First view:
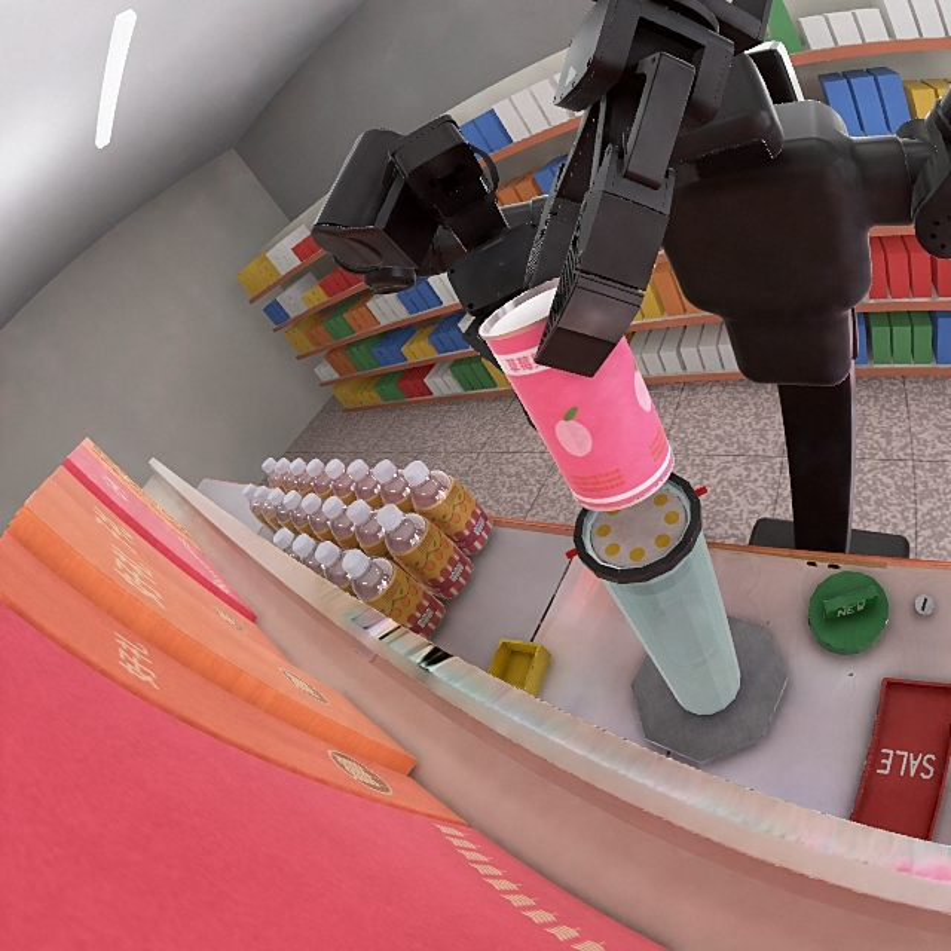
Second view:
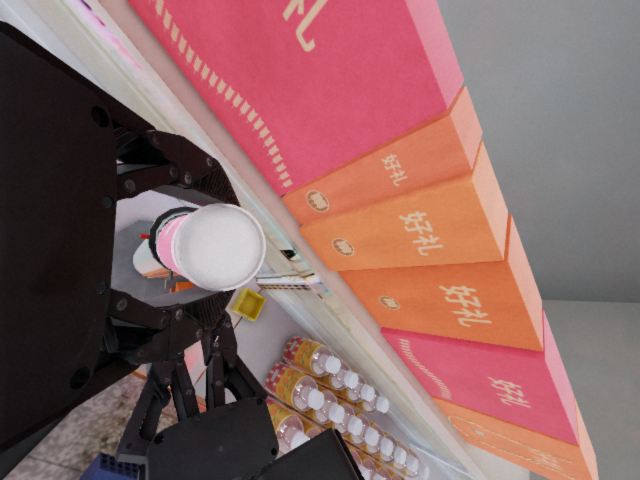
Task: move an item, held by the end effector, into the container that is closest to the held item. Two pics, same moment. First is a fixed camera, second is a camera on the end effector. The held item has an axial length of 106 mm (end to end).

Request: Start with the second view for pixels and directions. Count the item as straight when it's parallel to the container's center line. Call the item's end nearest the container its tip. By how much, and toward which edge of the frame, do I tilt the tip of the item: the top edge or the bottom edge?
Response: 8° toward the bottom edge
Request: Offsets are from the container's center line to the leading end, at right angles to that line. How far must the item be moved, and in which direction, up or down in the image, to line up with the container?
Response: 10.4 mm up
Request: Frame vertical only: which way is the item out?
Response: Toward the bottom
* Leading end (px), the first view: (622, 471)
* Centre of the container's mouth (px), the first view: (634, 519)
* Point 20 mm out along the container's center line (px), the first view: (624, 497)
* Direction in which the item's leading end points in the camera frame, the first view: [0.50, 0.74, 0.46]
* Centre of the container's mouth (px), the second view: (190, 239)
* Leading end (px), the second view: (191, 245)
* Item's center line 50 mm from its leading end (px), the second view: (204, 245)
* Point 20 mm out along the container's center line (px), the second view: (194, 237)
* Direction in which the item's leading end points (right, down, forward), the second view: [-0.64, 0.00, 0.77]
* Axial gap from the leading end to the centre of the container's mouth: 28.9 mm
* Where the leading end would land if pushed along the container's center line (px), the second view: (184, 248)
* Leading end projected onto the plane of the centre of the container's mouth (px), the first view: (637, 503)
